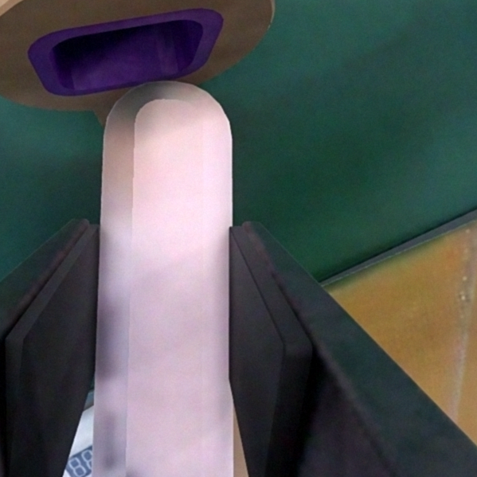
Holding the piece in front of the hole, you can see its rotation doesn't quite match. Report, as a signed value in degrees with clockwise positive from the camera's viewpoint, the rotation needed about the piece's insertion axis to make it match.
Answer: +2 degrees
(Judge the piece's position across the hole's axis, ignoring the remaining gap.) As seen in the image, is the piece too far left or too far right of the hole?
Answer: Too far right
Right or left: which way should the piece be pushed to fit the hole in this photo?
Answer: It should be pushed to the left.
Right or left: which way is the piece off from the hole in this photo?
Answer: It's off to the right.
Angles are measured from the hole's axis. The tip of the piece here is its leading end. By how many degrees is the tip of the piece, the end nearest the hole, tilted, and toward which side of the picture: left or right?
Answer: 11° to the right
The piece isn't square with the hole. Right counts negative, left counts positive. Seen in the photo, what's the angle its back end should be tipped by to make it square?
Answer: -11°
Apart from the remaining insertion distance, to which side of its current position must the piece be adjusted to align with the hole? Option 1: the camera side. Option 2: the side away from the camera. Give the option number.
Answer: 1
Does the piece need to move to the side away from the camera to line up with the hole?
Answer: No
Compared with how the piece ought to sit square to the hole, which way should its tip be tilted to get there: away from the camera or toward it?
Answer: Toward it
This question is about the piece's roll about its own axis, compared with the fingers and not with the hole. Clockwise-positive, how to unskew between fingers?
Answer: -3°
